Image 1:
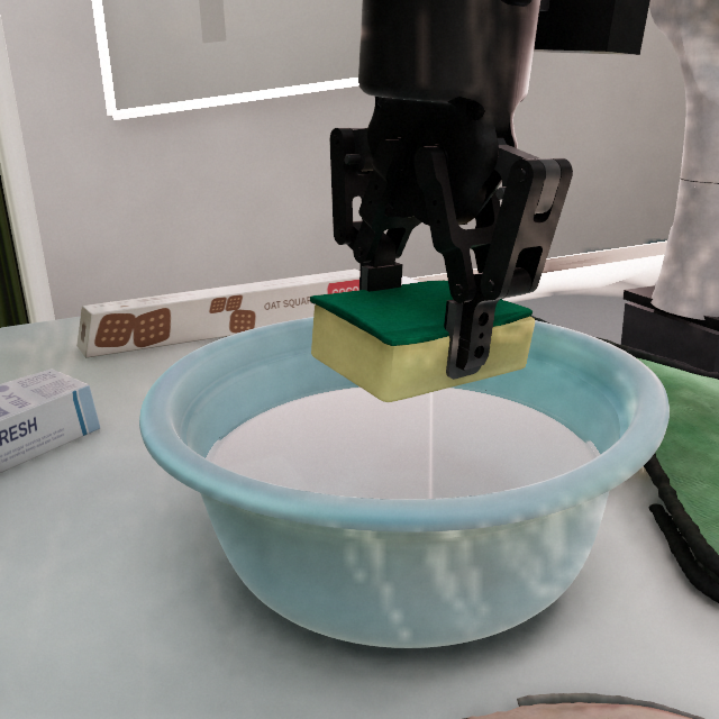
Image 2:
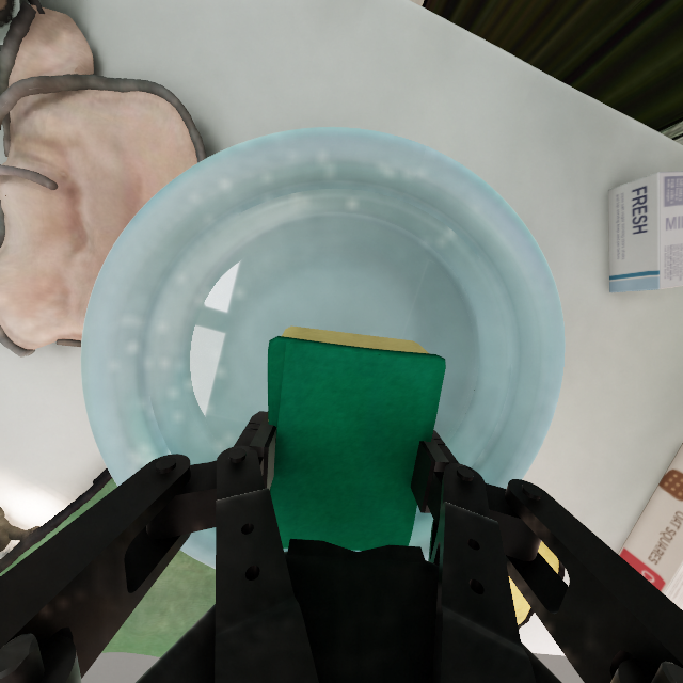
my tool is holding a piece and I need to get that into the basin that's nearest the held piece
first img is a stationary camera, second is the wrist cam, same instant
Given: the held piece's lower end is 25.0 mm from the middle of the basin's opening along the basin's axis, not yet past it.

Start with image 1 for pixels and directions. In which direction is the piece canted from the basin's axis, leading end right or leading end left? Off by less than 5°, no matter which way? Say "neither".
left

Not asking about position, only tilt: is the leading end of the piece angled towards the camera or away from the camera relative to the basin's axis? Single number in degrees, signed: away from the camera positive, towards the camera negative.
2

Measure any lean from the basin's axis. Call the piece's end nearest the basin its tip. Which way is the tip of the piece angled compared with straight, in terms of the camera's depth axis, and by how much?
Away from the camera, 2°

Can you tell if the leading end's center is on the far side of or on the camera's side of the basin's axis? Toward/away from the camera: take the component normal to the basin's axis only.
far side

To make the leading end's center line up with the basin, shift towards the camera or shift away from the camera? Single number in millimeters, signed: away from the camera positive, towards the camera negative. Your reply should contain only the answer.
-6
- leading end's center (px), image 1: [417, 362]
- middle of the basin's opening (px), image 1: [400, 411]
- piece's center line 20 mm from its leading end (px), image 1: [422, 325]
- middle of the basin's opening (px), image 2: [342, 384]
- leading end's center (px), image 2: [343, 421]
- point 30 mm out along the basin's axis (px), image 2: [349, 406]
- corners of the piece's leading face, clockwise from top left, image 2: [284, 324], [421, 338], [391, 500], [276, 491]
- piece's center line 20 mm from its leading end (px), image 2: [343, 445]
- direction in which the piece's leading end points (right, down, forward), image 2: [-0.01, -0.26, 0.97]
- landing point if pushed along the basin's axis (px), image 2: [338, 400]
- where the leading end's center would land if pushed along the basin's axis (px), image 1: [417, 407]
